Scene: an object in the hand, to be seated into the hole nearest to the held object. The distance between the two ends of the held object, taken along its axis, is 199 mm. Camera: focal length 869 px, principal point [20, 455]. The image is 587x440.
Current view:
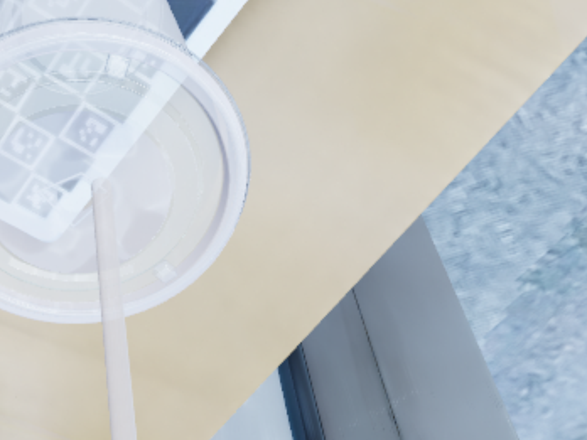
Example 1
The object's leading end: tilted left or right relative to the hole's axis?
Left
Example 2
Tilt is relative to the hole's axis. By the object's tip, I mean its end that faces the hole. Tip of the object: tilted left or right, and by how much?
Left by 1.6°
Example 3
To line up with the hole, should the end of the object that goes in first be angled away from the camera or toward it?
away
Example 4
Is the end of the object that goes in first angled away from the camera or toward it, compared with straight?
toward
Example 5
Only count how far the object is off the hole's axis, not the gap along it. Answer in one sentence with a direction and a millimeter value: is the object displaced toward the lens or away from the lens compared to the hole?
It is displaced 6.8 mm toward the lens.
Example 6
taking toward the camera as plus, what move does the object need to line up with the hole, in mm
-6.8 mm
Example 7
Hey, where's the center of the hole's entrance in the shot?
[72, 200]
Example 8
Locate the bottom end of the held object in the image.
[101, 185]
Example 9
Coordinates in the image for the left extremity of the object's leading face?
[90, 186]
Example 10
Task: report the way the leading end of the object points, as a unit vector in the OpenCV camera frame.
[-0.01, -0.83, 0.56]
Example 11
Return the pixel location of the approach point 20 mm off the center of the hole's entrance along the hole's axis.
[72, 241]
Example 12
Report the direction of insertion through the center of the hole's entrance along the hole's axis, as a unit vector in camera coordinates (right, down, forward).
[0.03, -0.77, 0.64]
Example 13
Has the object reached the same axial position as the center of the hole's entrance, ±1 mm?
No
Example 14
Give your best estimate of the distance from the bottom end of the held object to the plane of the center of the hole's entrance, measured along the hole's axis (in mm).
3.6 mm
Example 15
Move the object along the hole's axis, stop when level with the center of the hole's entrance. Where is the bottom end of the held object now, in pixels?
[100, 178]
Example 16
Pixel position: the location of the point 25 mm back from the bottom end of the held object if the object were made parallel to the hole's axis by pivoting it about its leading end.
[103, 238]
